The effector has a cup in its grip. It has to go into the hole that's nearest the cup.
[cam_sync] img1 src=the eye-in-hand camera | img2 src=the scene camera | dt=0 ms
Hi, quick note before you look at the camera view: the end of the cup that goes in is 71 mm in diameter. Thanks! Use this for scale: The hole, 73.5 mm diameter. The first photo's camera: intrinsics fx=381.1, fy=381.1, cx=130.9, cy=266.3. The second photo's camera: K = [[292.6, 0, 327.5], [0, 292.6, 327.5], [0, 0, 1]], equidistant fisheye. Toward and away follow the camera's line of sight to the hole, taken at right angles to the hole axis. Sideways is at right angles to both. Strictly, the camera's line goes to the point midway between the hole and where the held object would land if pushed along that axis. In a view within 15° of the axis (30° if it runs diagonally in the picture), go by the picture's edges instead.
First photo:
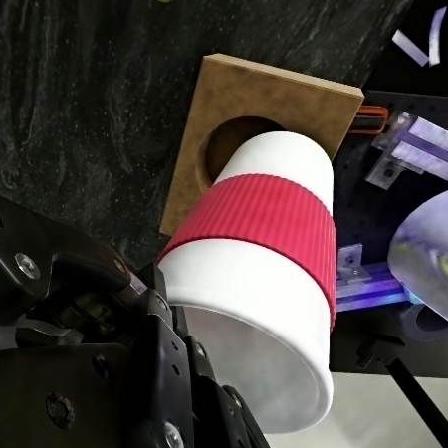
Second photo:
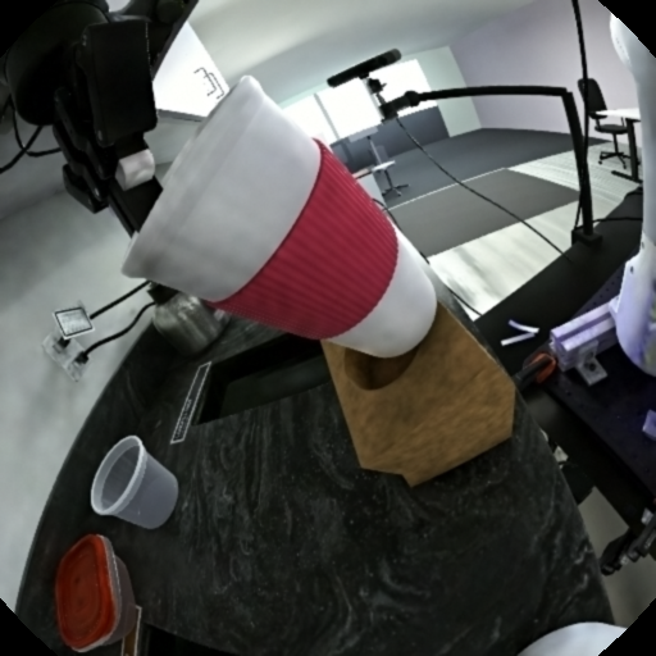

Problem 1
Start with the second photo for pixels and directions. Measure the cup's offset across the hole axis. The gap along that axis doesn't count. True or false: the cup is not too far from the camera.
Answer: True

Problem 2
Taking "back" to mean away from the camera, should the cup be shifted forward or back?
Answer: back

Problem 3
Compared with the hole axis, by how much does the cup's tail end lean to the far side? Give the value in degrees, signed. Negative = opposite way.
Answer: -13

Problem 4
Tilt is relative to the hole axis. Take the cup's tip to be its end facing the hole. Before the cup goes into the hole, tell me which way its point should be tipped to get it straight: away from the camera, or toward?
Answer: Toward
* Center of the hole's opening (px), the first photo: [245, 170]
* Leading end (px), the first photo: [277, 178]
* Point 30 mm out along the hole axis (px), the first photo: [237, 183]
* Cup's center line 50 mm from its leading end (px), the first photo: [262, 221]
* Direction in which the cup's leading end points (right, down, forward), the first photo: [0.42, -0.66, 0.63]
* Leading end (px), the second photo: [392, 311]
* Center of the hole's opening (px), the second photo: [379, 341]
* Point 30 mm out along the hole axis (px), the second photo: [351, 322]
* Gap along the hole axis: 7.7 mm
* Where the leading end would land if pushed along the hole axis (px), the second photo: [399, 316]
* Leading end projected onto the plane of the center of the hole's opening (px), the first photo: [278, 174]

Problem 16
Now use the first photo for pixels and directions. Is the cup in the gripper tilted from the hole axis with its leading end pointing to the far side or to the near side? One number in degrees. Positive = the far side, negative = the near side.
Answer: -13

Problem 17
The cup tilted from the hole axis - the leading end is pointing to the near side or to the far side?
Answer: Near side
